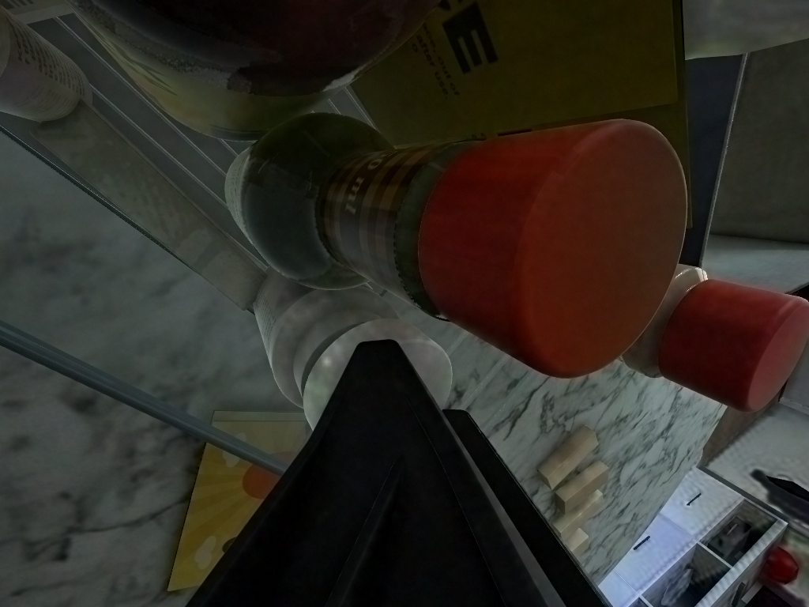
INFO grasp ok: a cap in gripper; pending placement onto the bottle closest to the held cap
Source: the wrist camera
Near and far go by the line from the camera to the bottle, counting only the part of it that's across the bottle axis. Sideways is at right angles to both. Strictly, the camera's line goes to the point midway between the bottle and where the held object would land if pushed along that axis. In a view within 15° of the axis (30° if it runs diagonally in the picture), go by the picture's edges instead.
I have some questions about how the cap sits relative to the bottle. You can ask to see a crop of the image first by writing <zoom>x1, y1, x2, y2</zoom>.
<zoom>260, 270, 520, 530</zoom>
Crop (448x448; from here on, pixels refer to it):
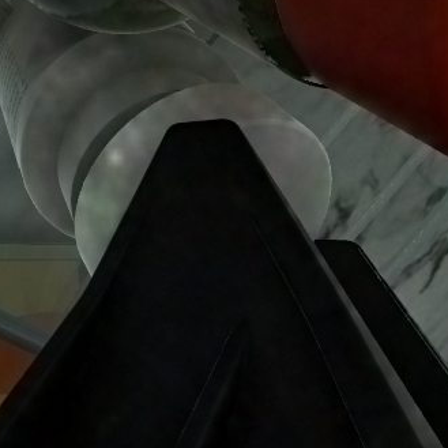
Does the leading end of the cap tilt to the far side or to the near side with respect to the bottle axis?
near side
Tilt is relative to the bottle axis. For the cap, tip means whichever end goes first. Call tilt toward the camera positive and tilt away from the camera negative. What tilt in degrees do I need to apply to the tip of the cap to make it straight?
-9.1°
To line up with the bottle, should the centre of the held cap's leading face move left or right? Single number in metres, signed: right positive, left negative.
-0.0020
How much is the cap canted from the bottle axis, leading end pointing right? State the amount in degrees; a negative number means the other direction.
-1.4
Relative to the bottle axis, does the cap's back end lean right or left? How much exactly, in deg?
right, 1.4°
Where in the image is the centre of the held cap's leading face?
(191, 190)
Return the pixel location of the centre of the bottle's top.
(174, 183)
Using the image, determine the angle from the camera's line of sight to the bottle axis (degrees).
35.9°
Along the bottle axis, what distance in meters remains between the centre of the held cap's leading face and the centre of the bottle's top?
0.0050 m
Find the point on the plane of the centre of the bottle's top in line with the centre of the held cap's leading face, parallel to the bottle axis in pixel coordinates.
(182, 178)
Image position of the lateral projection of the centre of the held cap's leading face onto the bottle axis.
(182, 196)
